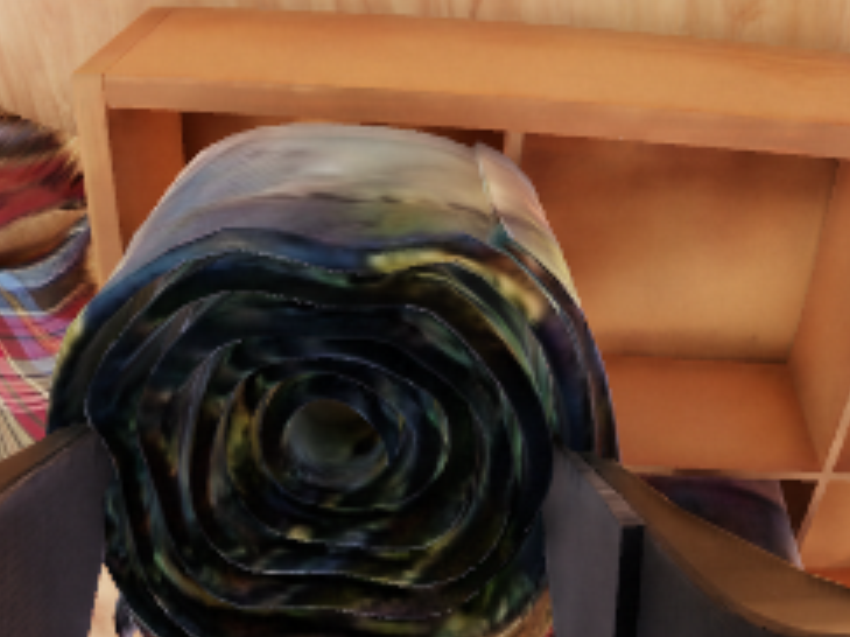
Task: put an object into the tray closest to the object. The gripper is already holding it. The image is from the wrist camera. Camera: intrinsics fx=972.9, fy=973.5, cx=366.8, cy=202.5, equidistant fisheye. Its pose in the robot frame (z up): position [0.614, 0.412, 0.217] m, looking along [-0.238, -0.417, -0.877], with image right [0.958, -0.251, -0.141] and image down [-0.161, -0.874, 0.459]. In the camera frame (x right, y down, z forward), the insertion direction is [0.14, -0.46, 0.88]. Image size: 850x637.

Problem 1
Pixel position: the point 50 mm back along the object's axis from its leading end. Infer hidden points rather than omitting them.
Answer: (336, 455)

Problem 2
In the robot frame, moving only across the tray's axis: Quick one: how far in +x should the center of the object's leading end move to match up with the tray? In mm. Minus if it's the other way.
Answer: -12.3

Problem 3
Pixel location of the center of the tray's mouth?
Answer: (304, 294)

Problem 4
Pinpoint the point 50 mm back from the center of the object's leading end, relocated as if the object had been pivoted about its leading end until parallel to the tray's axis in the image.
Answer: (304, 489)

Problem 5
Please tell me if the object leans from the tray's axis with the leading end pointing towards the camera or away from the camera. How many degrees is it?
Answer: Away, 9.8 degrees

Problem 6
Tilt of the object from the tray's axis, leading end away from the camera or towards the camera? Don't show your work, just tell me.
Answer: Away

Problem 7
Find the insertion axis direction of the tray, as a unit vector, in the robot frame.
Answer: [0.00, 0.00, -1.00]

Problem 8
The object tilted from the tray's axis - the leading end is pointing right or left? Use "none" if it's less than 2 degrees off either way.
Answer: Left

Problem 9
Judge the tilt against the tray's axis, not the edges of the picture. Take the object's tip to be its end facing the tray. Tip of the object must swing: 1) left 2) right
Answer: 2

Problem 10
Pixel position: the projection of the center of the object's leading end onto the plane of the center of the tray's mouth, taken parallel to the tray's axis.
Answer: (360, 288)

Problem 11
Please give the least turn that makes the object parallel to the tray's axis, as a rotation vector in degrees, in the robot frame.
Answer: [7, -8, 0]

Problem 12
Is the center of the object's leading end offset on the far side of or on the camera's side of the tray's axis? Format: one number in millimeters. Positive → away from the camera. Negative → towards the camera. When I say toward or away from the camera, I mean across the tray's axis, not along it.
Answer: -5.8

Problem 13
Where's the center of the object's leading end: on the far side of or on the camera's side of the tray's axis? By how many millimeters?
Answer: Camera's side, 5.8 mm

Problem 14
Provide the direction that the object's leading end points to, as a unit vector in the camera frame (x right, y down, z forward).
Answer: [0.04, -0.33, 0.94]

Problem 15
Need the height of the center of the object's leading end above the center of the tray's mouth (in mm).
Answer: 10.3 mm

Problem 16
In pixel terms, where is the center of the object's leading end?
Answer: (352, 315)
